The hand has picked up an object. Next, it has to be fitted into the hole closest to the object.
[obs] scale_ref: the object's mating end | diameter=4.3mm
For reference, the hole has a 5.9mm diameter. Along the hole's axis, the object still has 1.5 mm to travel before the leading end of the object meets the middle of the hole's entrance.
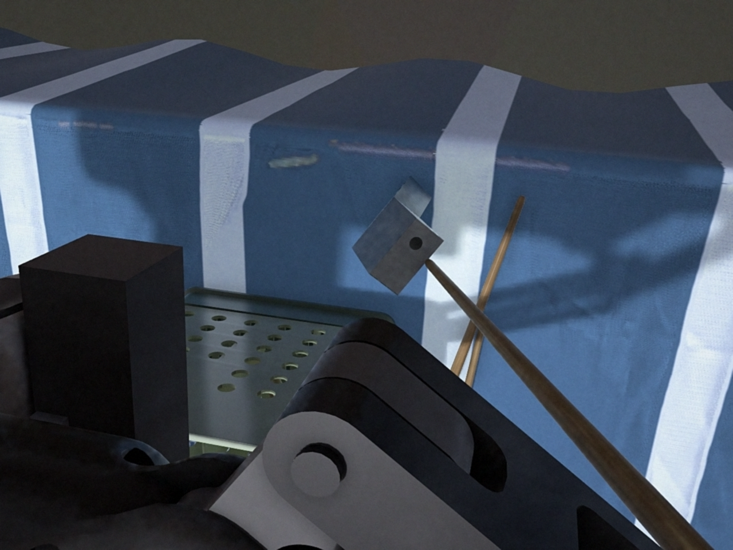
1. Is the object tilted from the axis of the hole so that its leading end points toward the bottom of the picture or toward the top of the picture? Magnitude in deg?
0 deg
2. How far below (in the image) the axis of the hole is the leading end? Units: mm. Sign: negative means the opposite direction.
8.2
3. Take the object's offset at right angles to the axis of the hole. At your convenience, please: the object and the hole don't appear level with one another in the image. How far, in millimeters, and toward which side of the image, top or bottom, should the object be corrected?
Toward the top, 8.2 mm
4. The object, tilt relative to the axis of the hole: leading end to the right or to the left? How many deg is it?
0 deg
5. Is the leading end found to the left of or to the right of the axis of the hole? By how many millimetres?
5.0 mm right
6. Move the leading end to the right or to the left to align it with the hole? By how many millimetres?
5.0 mm left
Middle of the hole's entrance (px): (415, 243)
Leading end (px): (427, 261)
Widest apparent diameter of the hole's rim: 14 px
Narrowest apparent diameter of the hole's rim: 12 px
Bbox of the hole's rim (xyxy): [409, 236, 422, 250]
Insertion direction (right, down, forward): [-0.22, -0.34, 0.92]
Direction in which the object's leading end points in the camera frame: [-0.22, -0.34, 0.91]
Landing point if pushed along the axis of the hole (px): (426, 260)
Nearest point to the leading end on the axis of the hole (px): (416, 244)
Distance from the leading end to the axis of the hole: 9.6 mm
